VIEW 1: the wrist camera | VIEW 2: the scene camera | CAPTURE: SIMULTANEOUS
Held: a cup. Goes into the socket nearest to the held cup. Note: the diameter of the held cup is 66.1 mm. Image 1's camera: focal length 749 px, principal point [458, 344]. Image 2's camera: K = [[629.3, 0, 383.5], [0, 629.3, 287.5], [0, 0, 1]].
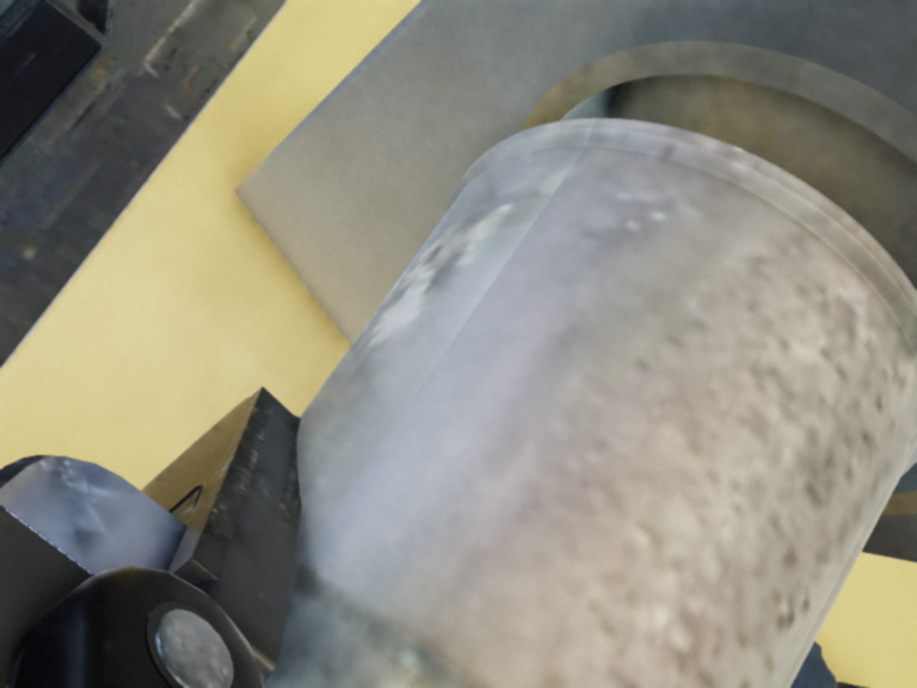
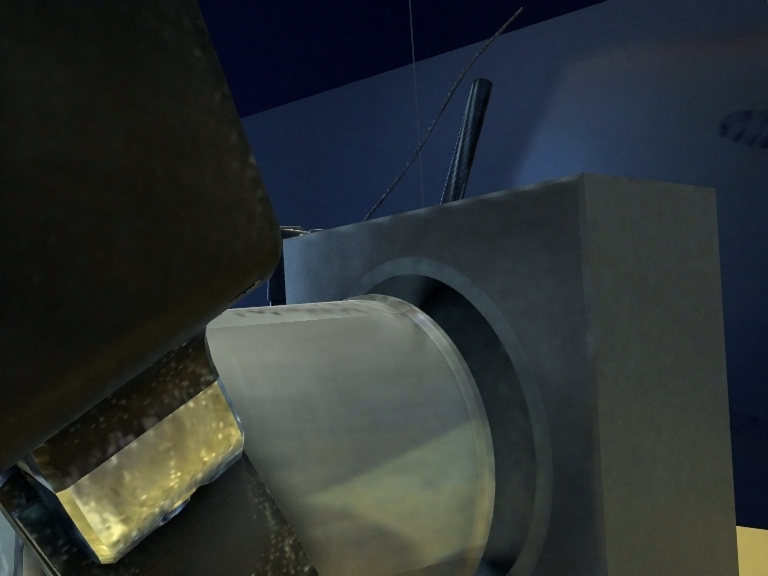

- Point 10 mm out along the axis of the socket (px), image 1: [679, 358]
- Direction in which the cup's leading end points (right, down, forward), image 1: [0.56, -0.69, 0.46]
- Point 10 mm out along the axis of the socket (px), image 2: [375, 440]
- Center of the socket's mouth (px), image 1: [720, 311]
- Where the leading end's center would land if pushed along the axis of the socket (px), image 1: [691, 295]
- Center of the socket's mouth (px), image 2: [413, 431]

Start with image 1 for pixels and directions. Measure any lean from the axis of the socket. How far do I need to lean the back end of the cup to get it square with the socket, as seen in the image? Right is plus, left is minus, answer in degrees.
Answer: -8°
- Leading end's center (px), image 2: [372, 451]
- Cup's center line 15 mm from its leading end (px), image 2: [315, 461]
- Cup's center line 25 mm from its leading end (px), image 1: [561, 481]

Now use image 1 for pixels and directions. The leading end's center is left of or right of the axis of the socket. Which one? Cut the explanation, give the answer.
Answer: Left

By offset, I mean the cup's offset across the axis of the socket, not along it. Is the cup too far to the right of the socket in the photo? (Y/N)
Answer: N
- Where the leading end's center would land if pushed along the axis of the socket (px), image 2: [404, 443]
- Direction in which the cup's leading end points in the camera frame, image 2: [0.73, 0.05, 0.68]

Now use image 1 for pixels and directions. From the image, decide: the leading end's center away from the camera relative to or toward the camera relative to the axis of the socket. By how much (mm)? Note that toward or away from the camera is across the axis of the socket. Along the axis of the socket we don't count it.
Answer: 1 mm away

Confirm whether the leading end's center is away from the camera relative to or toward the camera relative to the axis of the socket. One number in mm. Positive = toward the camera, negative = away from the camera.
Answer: -1
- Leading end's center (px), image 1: [656, 333]
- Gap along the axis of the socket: 9 mm
